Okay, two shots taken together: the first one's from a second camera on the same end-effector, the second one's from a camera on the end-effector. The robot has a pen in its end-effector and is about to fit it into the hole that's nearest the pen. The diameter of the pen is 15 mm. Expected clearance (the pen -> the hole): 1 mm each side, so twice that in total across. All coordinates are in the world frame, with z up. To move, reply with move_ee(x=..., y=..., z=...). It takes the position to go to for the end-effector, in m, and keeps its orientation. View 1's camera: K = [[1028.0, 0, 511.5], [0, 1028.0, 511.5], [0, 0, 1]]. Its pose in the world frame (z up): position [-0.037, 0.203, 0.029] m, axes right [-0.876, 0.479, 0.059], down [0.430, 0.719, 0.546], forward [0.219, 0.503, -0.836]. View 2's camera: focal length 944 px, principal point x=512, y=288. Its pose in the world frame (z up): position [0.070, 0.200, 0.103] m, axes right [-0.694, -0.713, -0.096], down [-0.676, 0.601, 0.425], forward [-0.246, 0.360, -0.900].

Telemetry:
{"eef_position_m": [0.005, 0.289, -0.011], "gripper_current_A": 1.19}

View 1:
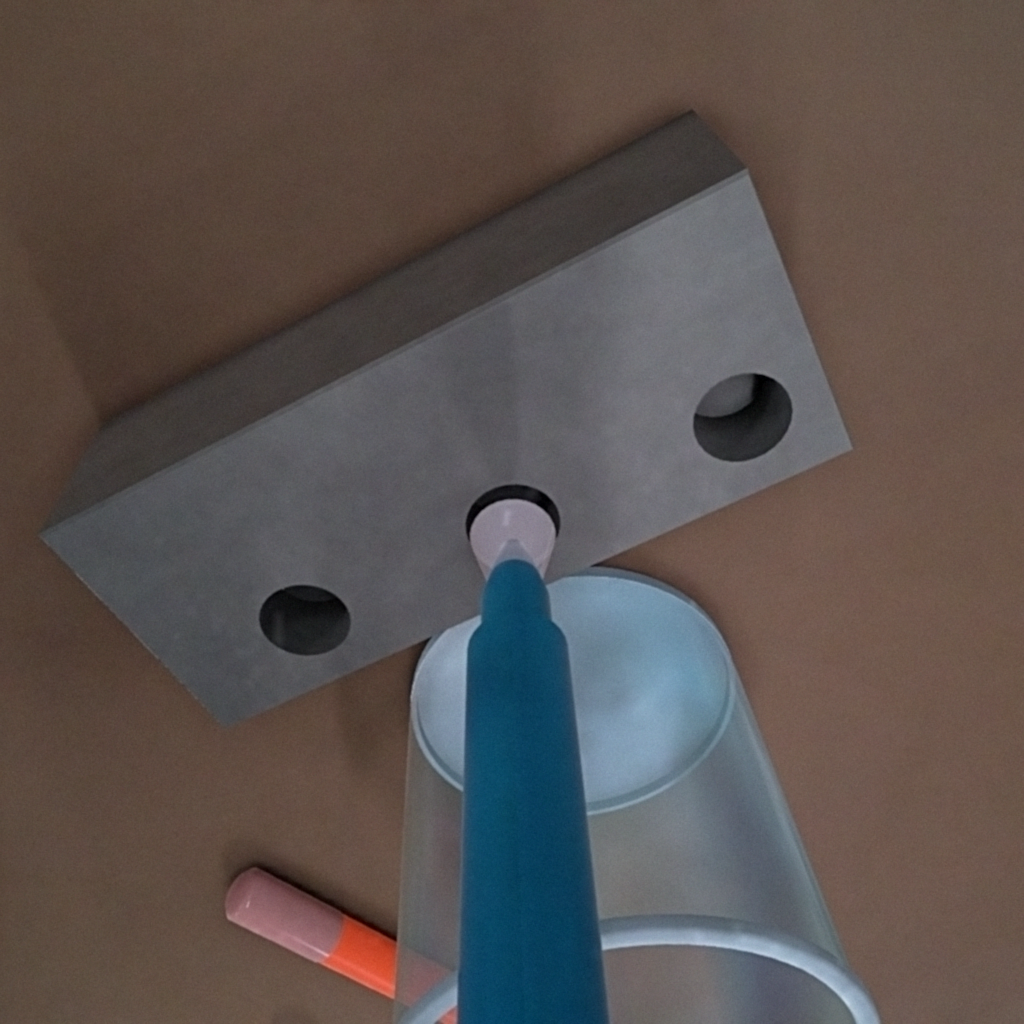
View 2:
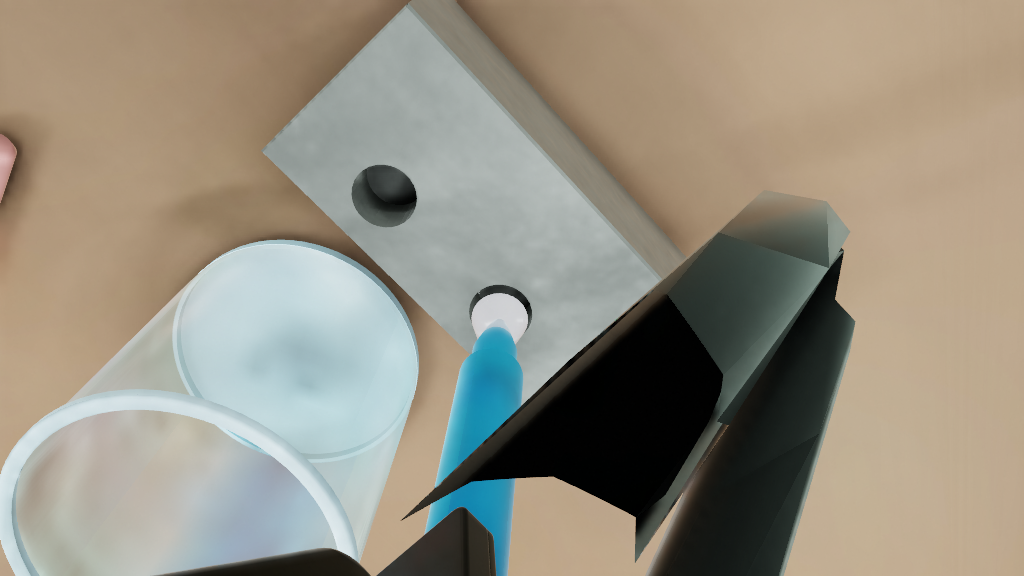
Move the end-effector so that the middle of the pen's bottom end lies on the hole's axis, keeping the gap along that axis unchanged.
move_ee(x=0.005, y=0.289, z=-0.011)
